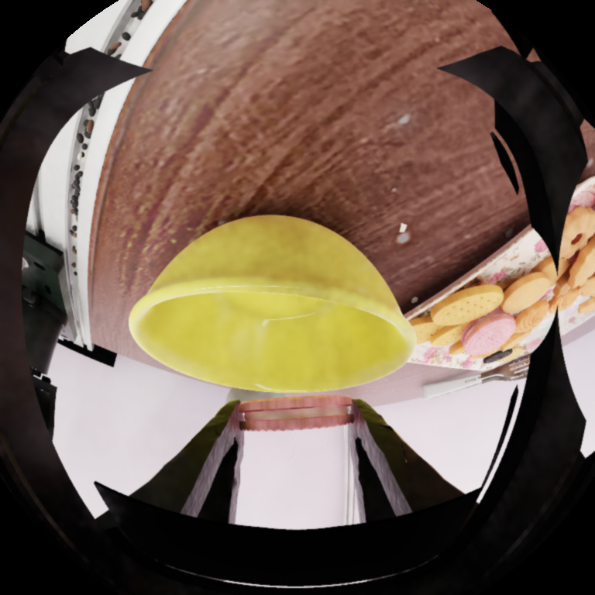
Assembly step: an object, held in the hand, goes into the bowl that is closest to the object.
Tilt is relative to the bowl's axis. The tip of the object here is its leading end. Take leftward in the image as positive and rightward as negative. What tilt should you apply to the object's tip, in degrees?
-5.2°

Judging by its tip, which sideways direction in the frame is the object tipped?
Left

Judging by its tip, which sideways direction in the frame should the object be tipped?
Right

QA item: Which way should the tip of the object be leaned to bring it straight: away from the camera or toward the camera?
The tip should be leaned 2.6° away from the camera.

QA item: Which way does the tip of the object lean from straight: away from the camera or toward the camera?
The tip leans 2.6° toward the camera.

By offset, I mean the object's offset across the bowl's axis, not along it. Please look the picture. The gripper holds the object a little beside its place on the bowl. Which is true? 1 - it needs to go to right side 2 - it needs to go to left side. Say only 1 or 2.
2

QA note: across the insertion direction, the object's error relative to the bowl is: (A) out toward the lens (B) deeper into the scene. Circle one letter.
B

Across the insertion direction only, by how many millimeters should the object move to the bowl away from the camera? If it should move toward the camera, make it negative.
-5.9 mm

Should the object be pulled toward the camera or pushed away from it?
pulled
